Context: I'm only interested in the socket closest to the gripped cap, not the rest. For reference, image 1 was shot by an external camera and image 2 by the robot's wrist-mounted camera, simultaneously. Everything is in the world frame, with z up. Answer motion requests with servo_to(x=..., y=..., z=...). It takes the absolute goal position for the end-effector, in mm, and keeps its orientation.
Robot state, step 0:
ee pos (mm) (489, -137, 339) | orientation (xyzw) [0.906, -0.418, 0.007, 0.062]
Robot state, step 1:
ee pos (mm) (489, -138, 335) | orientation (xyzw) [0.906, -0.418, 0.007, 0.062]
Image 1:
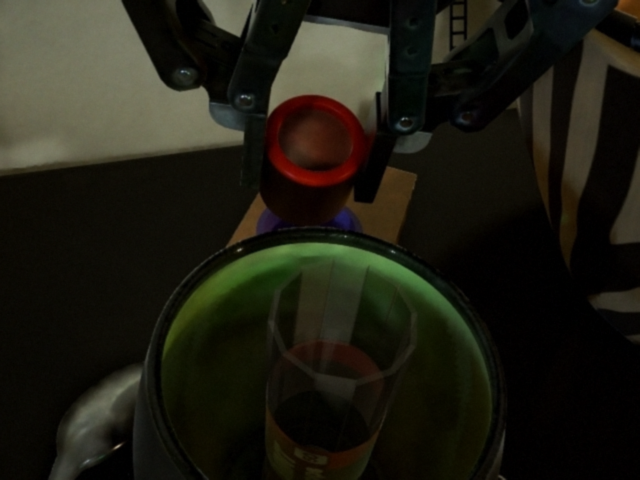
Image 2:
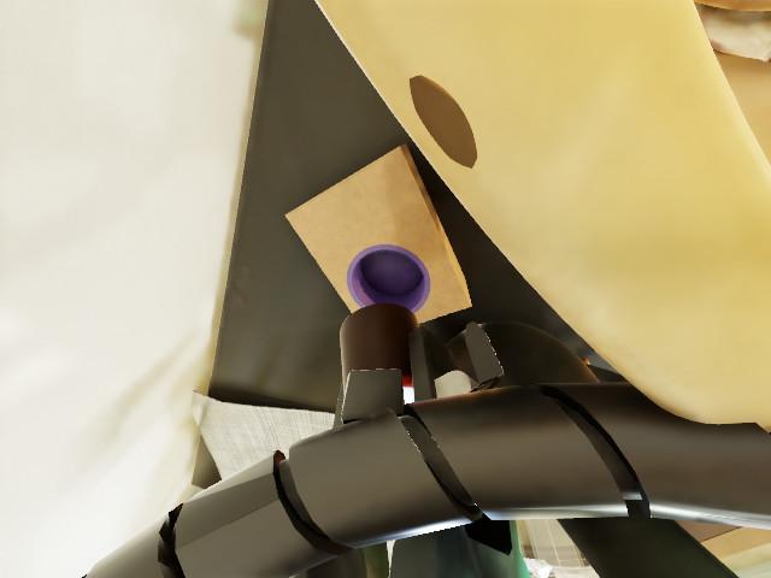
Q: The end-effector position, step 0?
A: (489, -137, 339)

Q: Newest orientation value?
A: [0.906, -0.418, 0.007, 0.062]

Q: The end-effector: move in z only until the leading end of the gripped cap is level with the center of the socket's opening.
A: servo_to(x=489, y=-138, z=302)

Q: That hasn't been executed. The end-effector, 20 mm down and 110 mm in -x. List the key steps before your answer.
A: Now at (489, -138, 335)
Move by (-110, 0, -20)
x: 489 - 110 = 379
y: -138 + 0 = -138
z: 335 - 20 = 315
=> servo_to(x=379, y=-138, z=315)
